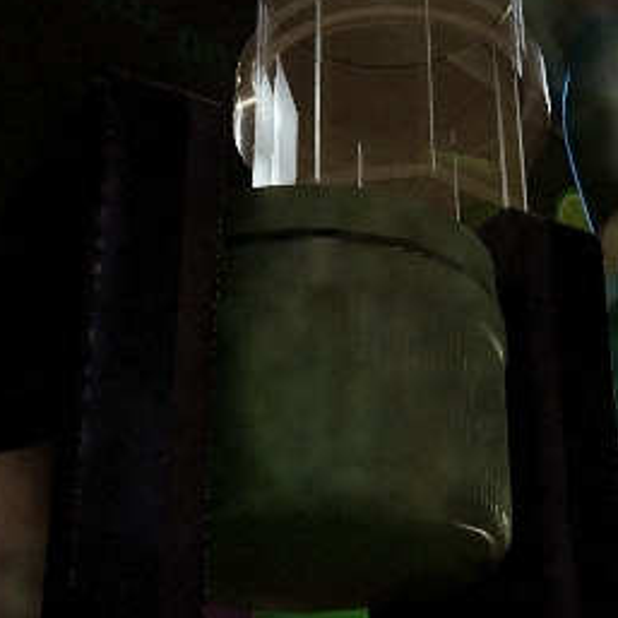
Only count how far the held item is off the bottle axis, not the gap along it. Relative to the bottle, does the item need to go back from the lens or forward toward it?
Back from the lens, 3.5 mm.
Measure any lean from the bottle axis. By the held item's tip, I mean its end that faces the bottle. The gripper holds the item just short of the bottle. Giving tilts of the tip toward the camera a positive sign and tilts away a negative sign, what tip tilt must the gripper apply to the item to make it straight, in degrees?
-4°
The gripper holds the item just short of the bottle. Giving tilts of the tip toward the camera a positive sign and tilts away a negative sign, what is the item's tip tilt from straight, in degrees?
+4°
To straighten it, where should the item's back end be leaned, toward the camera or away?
It should be leaned toward the camera.
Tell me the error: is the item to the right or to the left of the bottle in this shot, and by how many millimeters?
To the left, 5.9 millimeters
